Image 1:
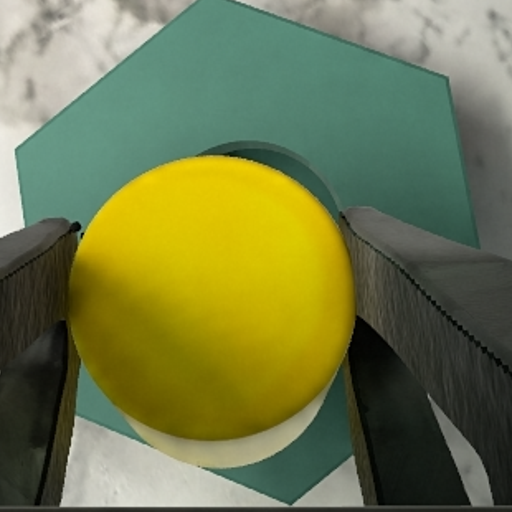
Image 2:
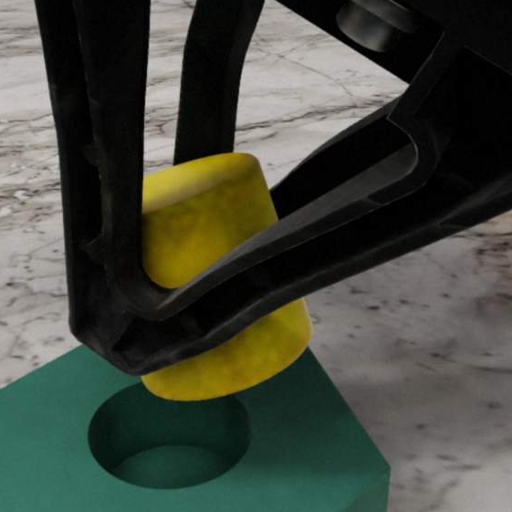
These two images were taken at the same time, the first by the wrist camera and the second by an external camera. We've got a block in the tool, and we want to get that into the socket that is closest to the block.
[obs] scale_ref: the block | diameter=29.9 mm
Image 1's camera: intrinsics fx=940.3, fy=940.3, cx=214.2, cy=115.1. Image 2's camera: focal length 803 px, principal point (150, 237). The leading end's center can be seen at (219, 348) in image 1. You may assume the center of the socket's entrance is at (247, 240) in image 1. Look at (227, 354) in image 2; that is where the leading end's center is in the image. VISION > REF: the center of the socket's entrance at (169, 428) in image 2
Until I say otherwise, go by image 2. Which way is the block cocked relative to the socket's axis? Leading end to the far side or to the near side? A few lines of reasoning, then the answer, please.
If it were straight, the block would be seen about 54° from end-on
It's seen about 66° from end-on
Its tail end leans 66 - 54 = 12° to the far side, so its leading end points to the near side
Answer: near side
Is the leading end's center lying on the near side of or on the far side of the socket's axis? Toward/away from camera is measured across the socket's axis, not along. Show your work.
Leading end at (227, 354), socket at (169, 428)
Gap along the axis ≈ 22.7 mm
Pushed straight in, it lands at (230, 456)
Its miss has a component of 30.6 px to the near side
Scale that way ≈ 3.71 px/mm
Offset = 30.6 / 3.71 = 8.2 mm
Answer: near side
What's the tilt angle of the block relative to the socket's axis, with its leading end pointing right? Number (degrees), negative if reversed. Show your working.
Leading end at (227, 354)
30 mm back along its center line: (168, 190)
If it were straight, that would be at (223, 192)
The difference has a component of 54.4 px left
At about 6.46 px/mm, that's 54.4 / 6.46 = 8.4 mm
Its tail end leans asin(8.4 / 30) = 16° that way, so its leading end points right
Answer: +16
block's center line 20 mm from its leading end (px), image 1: (214, 312)
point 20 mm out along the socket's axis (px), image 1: (240, 244)
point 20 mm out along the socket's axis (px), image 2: (163, 342)
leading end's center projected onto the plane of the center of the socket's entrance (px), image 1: (231, 327)
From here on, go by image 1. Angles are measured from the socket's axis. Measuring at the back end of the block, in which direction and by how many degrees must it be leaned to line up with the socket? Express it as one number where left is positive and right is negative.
+3°
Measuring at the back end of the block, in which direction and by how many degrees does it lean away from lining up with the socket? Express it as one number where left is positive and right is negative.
-3°
